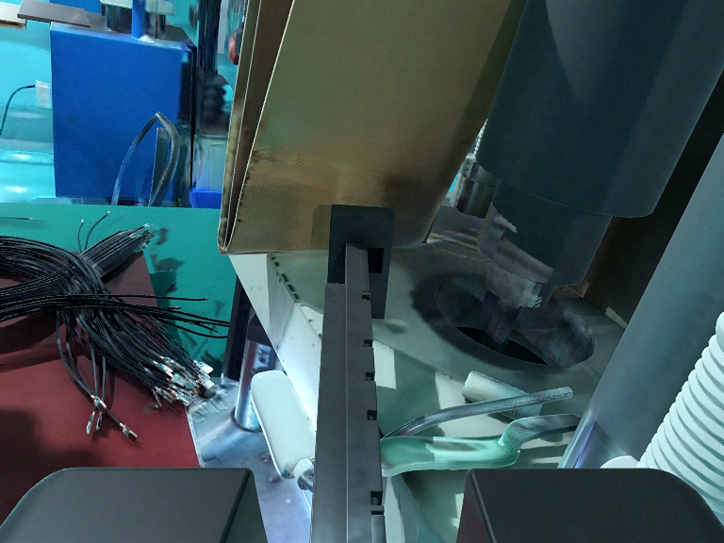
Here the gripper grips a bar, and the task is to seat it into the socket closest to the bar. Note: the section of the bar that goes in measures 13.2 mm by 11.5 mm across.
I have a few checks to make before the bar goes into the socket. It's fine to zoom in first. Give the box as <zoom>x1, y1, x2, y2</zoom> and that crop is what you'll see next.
<zoom>290, 220, 390, 320</zoom>
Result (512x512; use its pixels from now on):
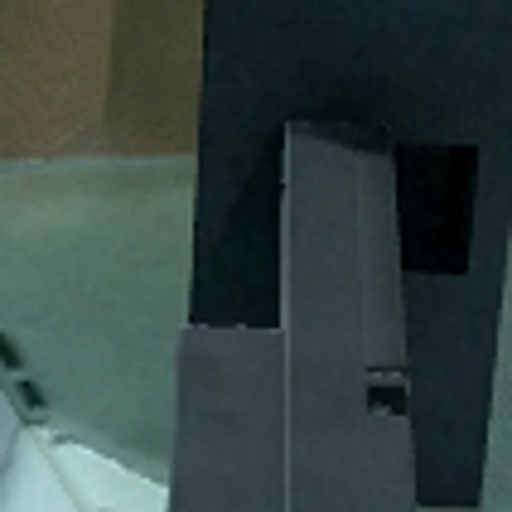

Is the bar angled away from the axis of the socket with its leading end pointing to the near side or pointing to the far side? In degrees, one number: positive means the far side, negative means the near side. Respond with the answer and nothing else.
-4

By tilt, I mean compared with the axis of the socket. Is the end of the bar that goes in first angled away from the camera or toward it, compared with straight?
toward

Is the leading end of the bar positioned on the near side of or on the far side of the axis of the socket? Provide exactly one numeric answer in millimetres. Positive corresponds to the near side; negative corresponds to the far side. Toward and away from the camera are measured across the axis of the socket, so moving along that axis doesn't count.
7.0

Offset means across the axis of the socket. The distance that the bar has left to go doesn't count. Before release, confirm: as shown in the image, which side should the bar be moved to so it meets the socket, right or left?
Right

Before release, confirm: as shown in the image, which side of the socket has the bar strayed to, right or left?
Left

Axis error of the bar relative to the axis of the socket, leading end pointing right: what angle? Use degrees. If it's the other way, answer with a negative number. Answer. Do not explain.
0

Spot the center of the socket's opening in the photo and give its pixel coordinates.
[409, 208]

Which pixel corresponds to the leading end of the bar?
[335, 173]

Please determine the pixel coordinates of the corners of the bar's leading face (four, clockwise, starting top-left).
[285, 118], [391, 122], [384, 227], [280, 223]

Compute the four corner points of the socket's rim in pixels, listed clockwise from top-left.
[350, 139], [480, 146], [467, 275], [340, 268]

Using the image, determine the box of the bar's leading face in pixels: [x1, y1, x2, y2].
[280, 118, 391, 227]

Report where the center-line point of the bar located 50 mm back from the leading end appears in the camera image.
[343, 430]

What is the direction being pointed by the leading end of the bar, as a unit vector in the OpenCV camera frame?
[-0.02, -0.52, 0.86]

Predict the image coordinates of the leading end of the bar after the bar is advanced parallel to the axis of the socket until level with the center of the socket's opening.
[335, 155]

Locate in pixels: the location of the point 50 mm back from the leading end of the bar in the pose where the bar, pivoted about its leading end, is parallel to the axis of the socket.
[340, 401]
